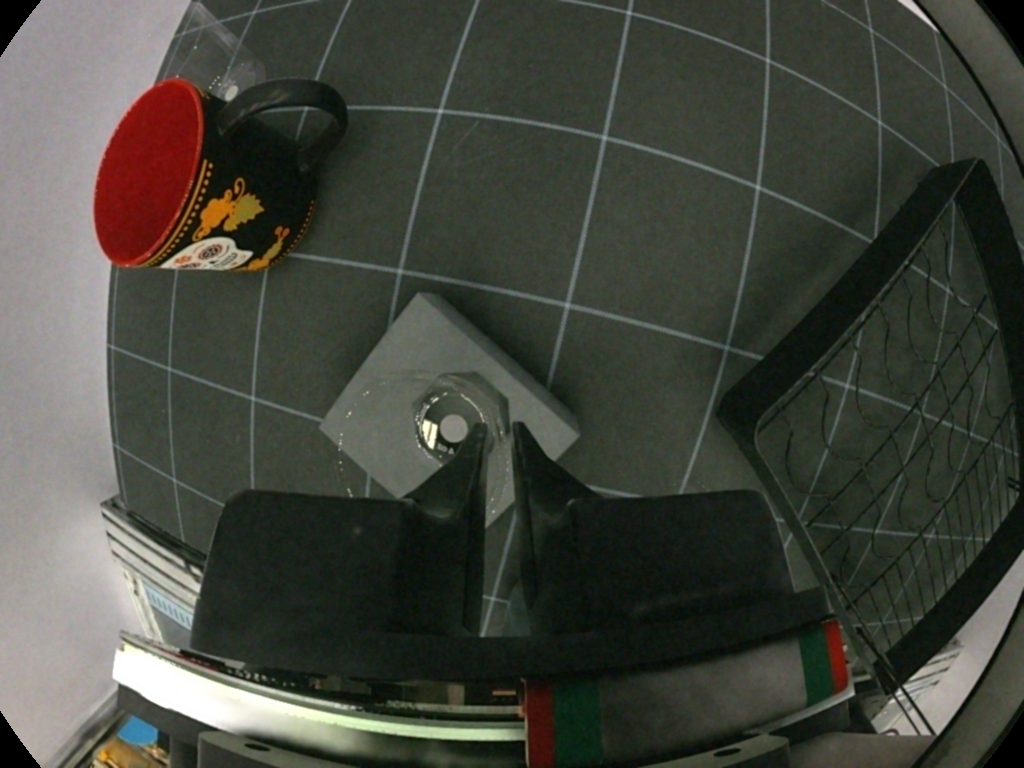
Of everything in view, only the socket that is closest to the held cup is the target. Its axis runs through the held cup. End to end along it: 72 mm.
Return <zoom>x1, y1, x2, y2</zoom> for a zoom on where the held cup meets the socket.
<zoom>340, 330, 590, 580</zoom>
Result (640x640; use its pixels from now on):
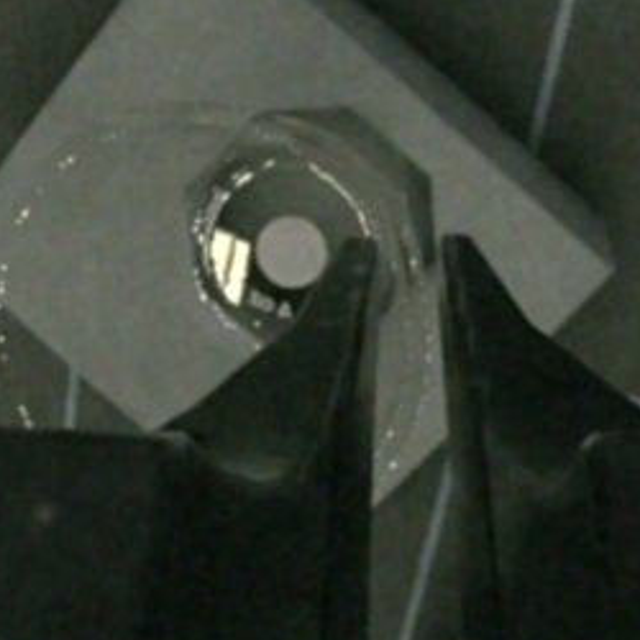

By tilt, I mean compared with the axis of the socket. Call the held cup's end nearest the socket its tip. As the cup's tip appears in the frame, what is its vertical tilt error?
Tip tilted down

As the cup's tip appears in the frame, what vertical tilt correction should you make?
Tip tilted up

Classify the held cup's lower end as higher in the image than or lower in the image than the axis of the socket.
lower

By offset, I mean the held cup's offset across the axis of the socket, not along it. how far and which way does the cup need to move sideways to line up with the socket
1 mm right

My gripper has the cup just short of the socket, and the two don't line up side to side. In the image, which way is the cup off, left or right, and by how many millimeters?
Left, 1 mm
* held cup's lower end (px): (298, 246)
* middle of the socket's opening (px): (308, 233)
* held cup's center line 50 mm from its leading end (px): (234, 302)
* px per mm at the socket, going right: 4.8
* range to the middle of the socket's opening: 21.9 cm
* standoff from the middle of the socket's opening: 0.006 m
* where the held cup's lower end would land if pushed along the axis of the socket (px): (304, 238)
